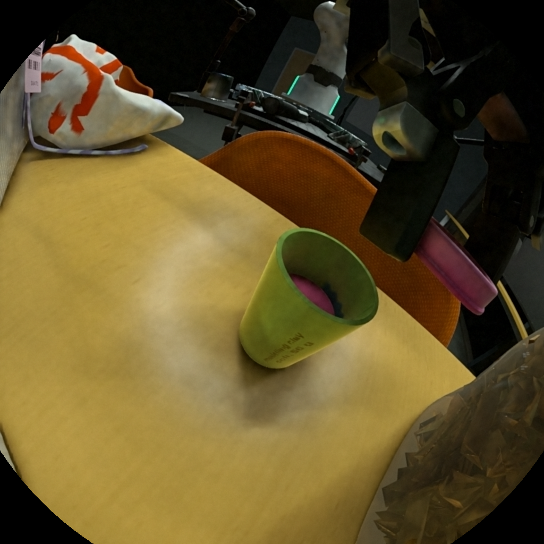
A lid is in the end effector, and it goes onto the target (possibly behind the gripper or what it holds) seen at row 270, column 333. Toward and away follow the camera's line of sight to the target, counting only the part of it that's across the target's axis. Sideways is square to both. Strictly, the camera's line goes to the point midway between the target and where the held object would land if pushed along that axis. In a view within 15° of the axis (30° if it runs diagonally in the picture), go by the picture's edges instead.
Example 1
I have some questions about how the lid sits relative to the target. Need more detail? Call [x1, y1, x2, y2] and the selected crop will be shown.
[214, 130, 544, 460]
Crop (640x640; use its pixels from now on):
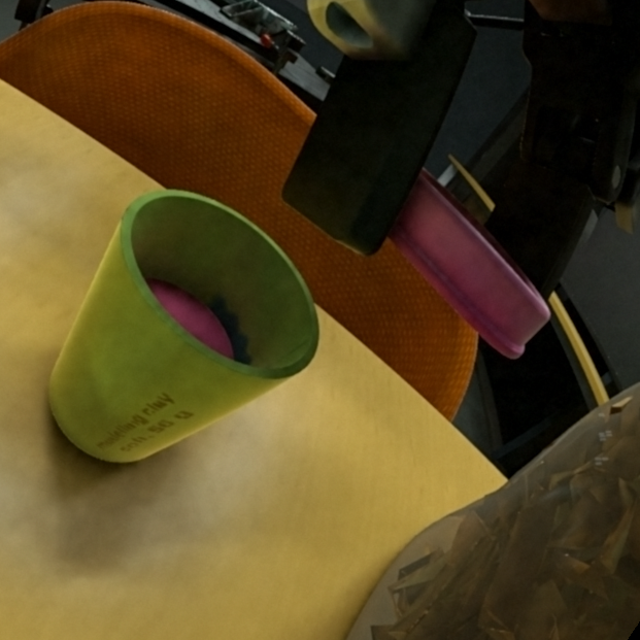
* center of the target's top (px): x=230, y=271
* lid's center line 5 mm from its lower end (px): x=453, y=233
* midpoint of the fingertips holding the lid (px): x=414, y=293
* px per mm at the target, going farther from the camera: 3.0
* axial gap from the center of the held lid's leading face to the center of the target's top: 26.5 mm
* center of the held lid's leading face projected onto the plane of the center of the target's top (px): x=343, y=336
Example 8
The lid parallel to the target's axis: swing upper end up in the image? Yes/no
no
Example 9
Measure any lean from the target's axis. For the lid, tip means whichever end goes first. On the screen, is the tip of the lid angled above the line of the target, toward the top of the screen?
No
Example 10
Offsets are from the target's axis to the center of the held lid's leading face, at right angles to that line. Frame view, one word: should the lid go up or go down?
up
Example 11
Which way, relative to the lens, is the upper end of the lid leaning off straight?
Away from the lens
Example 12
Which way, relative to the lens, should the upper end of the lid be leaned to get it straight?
Toward the lens
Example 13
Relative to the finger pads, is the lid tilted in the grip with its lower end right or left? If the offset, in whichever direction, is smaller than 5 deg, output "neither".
neither
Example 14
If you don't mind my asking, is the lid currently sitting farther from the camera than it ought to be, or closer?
farther
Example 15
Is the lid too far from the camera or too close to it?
Too far from the camera, by 16.2 mm.
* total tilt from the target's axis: 5 deg
